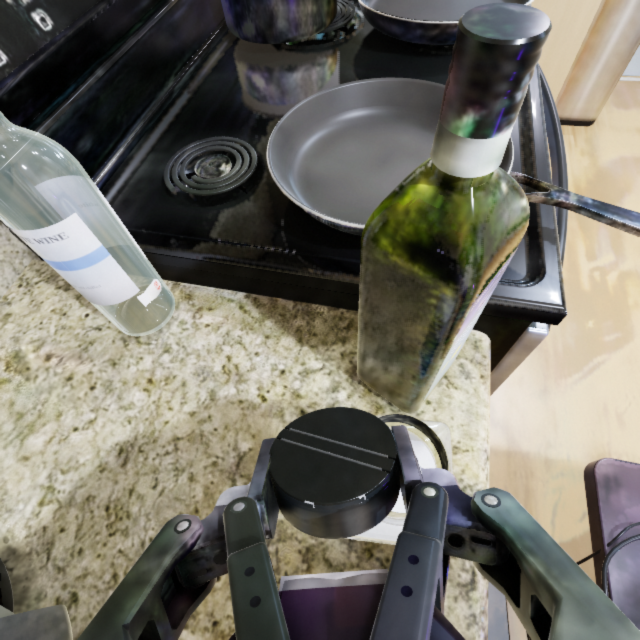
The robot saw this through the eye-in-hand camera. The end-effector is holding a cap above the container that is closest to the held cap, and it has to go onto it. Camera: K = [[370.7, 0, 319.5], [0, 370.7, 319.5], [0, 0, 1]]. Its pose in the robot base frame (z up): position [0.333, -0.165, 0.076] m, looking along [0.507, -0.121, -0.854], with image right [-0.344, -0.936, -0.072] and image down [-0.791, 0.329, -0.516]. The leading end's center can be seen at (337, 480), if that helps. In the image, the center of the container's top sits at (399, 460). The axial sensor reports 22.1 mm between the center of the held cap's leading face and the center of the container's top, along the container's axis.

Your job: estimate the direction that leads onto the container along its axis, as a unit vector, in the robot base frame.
[0.00, 0.00, -1.00]
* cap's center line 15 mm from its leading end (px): (333, 455)
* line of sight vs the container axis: 12.6°
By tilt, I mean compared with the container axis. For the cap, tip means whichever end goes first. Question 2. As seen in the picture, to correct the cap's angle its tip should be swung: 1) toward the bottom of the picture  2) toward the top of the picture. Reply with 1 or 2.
2
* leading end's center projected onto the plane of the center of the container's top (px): (338, 487)
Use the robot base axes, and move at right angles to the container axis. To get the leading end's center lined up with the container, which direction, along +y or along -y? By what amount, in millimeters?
34 mm -y
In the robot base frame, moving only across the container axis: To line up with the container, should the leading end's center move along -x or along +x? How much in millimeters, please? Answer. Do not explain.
1 mm +x
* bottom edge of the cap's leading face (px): (333, 540)
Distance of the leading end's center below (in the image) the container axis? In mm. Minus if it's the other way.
12
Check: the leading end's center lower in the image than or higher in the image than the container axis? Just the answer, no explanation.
lower
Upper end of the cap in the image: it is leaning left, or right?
left
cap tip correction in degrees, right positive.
-4.7
